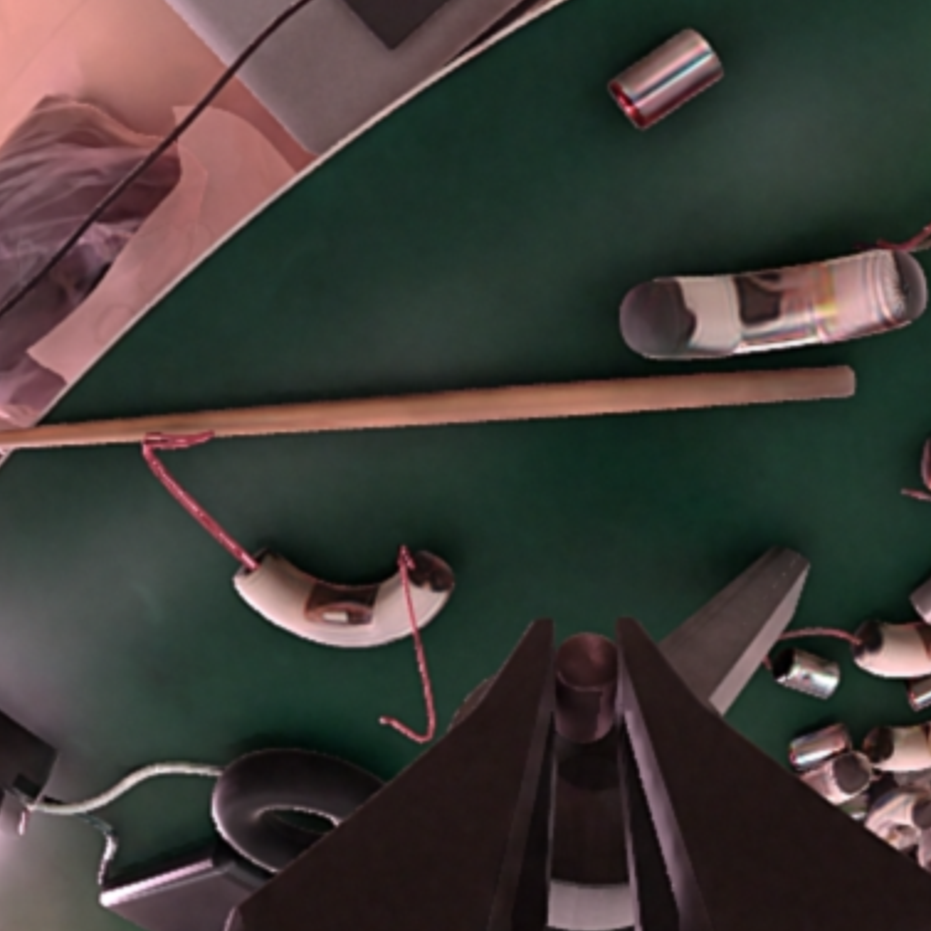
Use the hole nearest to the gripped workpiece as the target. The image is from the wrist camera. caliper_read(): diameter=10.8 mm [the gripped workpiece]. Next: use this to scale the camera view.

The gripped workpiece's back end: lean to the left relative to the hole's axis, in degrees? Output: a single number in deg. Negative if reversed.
0

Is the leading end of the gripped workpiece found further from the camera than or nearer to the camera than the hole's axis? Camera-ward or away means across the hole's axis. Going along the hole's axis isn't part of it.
Further

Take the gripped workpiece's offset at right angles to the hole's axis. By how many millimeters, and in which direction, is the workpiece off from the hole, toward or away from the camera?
5.1 mm away from the camera

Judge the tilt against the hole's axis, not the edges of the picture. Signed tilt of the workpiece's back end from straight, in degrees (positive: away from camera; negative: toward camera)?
-8°

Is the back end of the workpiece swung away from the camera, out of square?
No
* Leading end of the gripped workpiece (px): (582, 717)
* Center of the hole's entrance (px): (594, 754)
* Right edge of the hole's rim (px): (639, 759)
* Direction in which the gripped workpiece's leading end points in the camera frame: [-0.05, 0.81, 0.58]
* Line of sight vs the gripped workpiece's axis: 30°
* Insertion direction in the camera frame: [-0.08, 0.89, 0.46]
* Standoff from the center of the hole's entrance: 3.8 mm
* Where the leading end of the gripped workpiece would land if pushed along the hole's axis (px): (580, 730)
